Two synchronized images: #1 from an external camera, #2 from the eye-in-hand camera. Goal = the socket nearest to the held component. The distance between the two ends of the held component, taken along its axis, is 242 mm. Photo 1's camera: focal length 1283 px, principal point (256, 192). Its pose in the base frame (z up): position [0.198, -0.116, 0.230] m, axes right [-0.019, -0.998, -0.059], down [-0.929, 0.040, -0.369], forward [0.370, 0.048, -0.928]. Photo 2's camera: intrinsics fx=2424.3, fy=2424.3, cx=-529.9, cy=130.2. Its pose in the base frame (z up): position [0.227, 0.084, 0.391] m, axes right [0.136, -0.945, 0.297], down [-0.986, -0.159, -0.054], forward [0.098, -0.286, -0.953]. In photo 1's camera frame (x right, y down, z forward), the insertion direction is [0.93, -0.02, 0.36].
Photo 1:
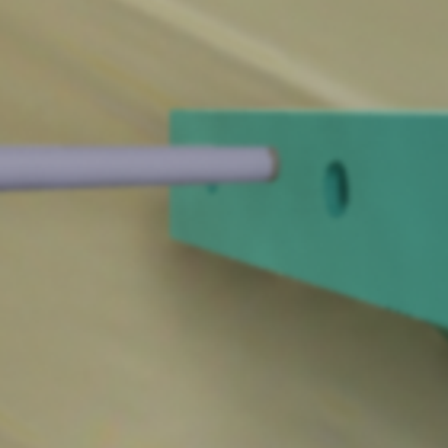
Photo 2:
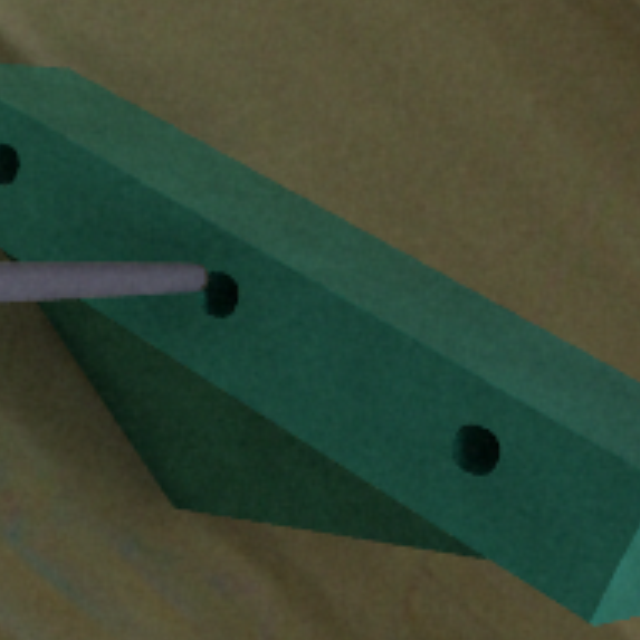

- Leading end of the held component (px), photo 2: (197, 277)
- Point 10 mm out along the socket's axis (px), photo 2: (177, 296)
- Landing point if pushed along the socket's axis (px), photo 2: (228, 277)
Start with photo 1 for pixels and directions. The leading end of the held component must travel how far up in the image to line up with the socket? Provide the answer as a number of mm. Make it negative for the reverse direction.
-3
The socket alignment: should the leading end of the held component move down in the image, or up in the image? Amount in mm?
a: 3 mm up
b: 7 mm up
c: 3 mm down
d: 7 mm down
c
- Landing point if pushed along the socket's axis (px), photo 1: (337, 162)
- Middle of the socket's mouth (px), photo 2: (218, 294)
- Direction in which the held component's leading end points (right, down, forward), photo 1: [0.93, -0.02, 0.37]
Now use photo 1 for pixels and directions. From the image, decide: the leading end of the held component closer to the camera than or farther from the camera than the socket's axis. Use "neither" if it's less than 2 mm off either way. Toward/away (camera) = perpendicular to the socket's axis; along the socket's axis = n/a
neither
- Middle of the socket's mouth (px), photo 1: (335, 189)
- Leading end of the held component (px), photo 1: (274, 164)
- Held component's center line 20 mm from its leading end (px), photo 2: (112, 279)
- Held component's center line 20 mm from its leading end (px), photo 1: (99, 167)
